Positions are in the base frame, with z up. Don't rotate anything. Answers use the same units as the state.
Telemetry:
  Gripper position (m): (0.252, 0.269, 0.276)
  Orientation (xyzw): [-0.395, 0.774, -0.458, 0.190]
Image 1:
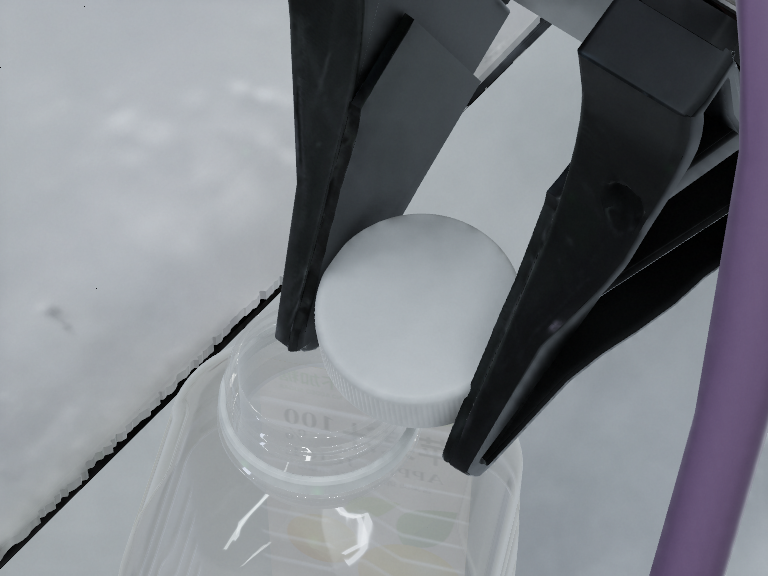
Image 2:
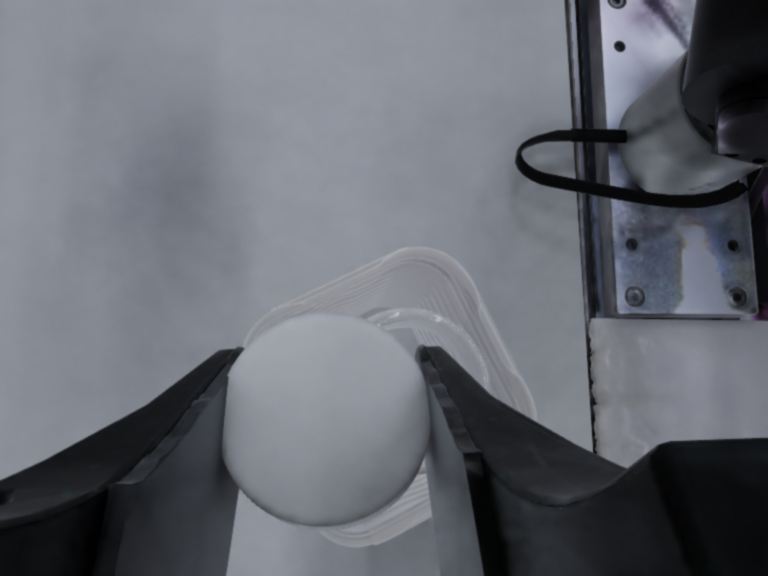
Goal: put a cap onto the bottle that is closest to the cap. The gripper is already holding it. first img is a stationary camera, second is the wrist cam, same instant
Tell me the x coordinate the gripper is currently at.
0.252 m
